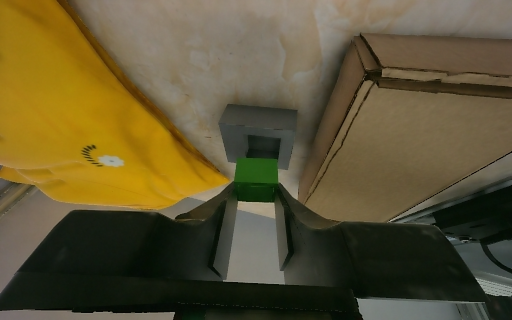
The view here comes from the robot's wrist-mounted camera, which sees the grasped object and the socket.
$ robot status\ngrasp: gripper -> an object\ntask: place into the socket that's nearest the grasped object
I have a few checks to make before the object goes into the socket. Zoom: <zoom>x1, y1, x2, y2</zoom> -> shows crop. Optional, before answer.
<zoom>200, 90, 320, 210</zoom>
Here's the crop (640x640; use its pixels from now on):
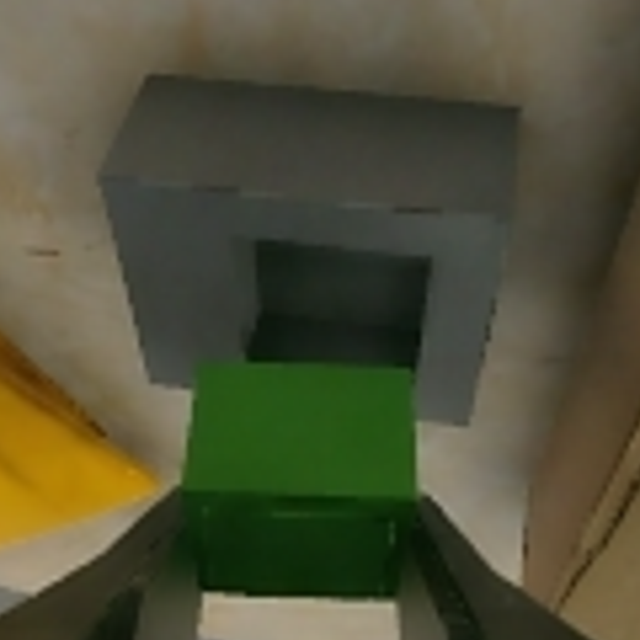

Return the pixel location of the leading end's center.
[302, 425]

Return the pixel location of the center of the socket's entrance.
[329, 315]

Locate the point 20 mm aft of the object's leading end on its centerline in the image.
[298, 537]

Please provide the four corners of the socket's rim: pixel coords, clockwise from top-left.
[229, 235], [431, 258], [415, 385], [243, 363]

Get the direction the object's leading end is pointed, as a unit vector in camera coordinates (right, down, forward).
[0.04, -0.78, 0.62]

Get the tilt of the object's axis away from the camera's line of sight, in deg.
55°

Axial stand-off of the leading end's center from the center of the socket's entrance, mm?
26.6 mm

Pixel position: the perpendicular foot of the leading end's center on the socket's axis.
[302, 435]

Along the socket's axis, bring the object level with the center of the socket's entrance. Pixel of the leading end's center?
[329, 305]

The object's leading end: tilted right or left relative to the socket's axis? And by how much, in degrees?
left, 8°

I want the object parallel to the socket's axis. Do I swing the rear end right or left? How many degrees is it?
left, 8°

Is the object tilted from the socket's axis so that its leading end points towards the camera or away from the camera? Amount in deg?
away, 1°

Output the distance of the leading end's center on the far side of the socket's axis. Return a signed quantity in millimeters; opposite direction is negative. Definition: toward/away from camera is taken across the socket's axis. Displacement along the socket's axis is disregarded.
-2.6

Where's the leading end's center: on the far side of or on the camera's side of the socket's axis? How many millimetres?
camera's side, 2.6 mm
